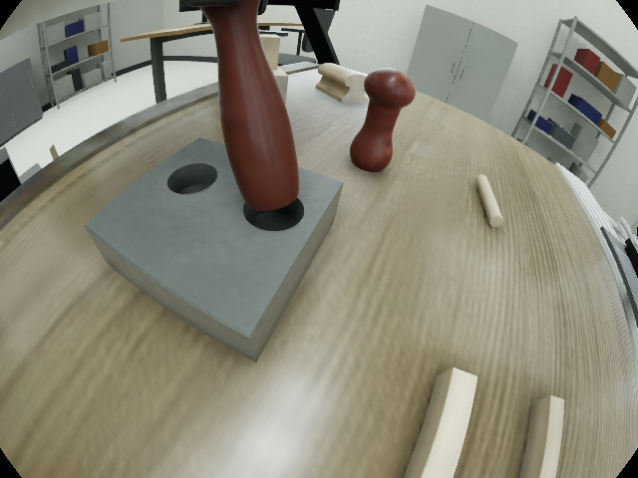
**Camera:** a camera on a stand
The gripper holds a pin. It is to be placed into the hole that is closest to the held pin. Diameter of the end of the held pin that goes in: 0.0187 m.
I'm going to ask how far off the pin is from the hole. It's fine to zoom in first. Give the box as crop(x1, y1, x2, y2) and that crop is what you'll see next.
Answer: crop(160, 0, 530, 370)
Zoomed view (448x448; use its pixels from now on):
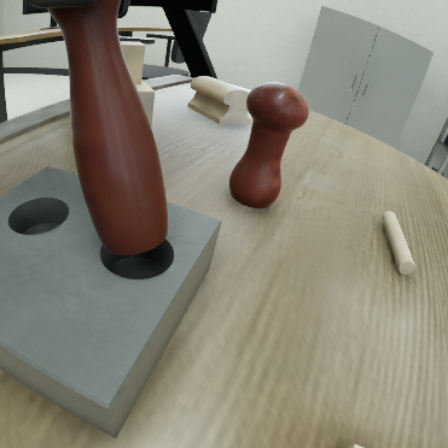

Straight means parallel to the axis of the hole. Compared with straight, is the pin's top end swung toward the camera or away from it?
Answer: The top end is swung away from the camera.

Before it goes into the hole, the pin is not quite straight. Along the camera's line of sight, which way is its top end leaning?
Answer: Away from the camera

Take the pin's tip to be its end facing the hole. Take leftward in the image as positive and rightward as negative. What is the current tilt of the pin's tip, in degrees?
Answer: -14.5°

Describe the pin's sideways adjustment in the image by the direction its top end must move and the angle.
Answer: Right, 14.5°
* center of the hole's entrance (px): (137, 252)
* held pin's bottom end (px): (136, 239)
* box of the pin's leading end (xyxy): [104, 223, 168, 257]
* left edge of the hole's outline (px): (100, 251)
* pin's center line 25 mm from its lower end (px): (113, 143)
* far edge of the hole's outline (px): (138, 229)
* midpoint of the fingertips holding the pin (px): (80, 11)
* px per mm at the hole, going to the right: 3.8
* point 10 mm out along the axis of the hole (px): (138, 221)
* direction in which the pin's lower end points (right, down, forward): [0.12, 0.78, 0.62]
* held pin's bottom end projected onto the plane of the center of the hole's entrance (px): (135, 251)
